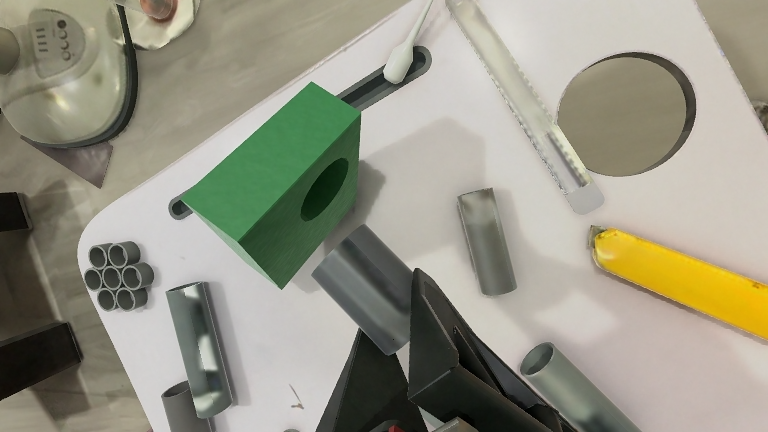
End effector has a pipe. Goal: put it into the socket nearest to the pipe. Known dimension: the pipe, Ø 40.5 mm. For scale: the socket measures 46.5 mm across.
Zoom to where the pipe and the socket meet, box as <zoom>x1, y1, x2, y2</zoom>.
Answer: <zoom>160, 0, 480, 320</zoom>
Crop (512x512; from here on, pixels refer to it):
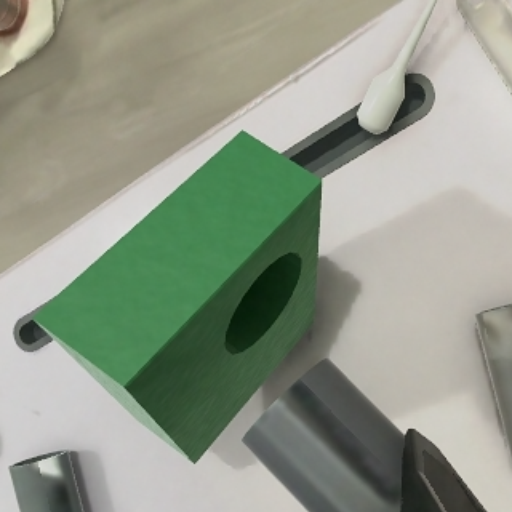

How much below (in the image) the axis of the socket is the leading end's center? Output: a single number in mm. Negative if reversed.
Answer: 23.9

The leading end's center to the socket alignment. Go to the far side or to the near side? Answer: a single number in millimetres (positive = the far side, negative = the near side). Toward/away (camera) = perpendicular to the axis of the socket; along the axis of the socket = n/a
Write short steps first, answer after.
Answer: Leading end at (286, 399), socket at (265, 304)
Gap along the axis ≈ 32.0 mm
Pushed straight in, it lands at (213, 347)
Its miss has a component of 16.2 px to the near side
Scale that way ≈ 0.94 px/mm
Offset = 16.2 / 0.94 = 17.2 mm
So: 17.2

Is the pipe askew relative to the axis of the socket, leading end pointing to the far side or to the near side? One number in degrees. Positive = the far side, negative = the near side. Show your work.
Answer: If it were straight, the pipe would be seen about 78° from end-on
It's seen about 84° from end-on
Its rear end leans 84 - 78 = 6° to the far side, so its leading end points to the near side
So: -6

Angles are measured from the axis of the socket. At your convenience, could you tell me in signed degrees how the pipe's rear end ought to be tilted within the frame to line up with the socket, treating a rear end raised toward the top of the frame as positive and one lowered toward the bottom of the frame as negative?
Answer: +10°
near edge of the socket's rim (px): (248, 288)
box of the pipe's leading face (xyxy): [241, 357, 328, 442]
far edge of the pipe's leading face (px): (293, 399)
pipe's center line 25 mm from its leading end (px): (337, 452)
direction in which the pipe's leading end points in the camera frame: [-0.71, -0.70, 0.08]
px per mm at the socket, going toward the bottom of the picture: 2.6
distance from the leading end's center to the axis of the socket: 29.4 mm
